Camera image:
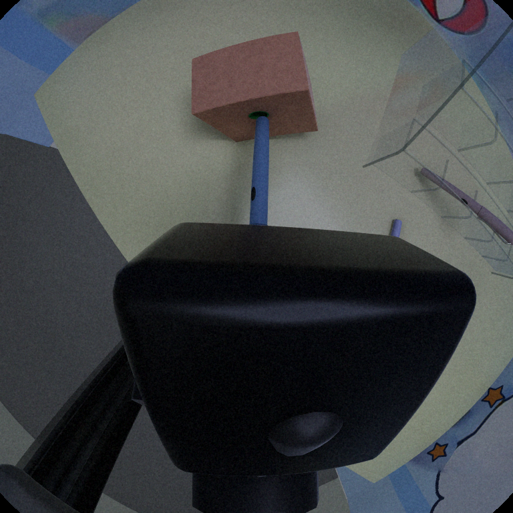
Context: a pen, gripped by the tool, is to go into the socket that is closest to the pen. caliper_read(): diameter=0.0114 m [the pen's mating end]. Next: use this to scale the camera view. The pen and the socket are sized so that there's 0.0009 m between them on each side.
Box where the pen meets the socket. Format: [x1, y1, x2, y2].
[220, 70, 320, 170]
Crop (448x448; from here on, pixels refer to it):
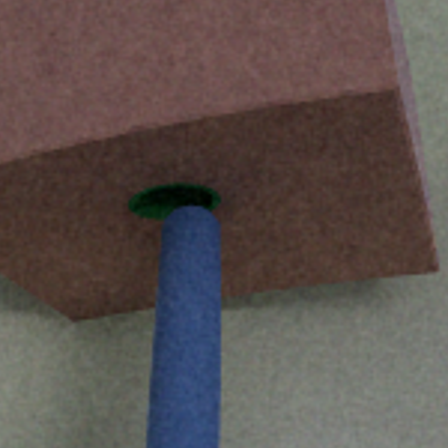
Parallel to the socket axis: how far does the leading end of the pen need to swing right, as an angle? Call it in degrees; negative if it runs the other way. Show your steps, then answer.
Leading end at [191, 217]
30 mm back along its center line: [185, 365]
If it were straight, that would be at [205, 378]
The difference has a component of 18.3 px left
At about 6.09 px/mm, that's 18.3 / 6.09 = 3.0 mm
Its rear end leans asin(3.0 / 30) = 6° that way, so its leading end points right
So: -6
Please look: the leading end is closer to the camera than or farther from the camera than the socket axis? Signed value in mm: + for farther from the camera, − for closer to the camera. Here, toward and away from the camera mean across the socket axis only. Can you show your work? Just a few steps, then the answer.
Leading end at [191, 217], socket at [174, 202]
Gap along the axis ≈ 2.4 mm
Pushed straight in, it lands at [190, 205]
Its miss has a component of 4.4 px farther from the camera
Scale that way ≈ 2.26 px/mm
Offset = 4.4 / 2.26 = 1.9 mm
So: 1.9
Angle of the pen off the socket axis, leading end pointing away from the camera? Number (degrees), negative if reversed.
12
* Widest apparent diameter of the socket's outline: 78 px
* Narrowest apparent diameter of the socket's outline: 30 px
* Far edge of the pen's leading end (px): [192, 232]
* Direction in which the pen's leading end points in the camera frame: [0.04, -1.00, 0.04]
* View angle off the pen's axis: 55 deg
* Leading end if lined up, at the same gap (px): [175, 214]
